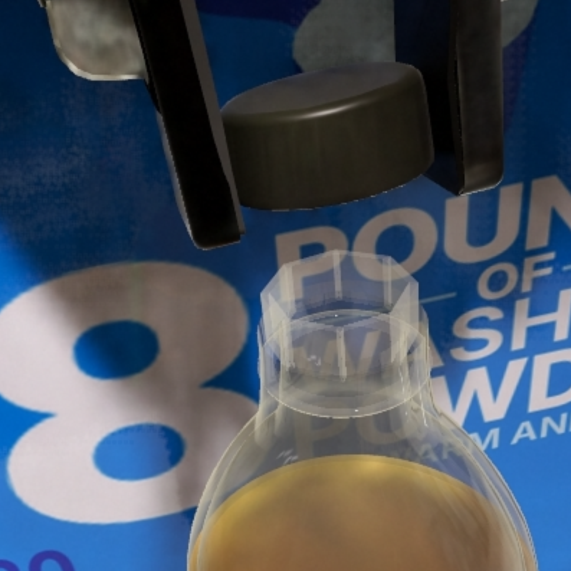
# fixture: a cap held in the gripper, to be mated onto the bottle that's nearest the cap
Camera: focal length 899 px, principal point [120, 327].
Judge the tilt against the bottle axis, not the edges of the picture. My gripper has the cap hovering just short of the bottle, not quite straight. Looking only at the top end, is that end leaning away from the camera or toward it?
Away from the camera.
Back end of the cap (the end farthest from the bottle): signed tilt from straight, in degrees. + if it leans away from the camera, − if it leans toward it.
10°
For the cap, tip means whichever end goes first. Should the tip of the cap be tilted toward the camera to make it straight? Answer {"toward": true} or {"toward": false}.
{"toward": false}
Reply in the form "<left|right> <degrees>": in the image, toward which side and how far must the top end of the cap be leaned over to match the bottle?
right 5
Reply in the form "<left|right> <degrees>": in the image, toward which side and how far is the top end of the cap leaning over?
left 5
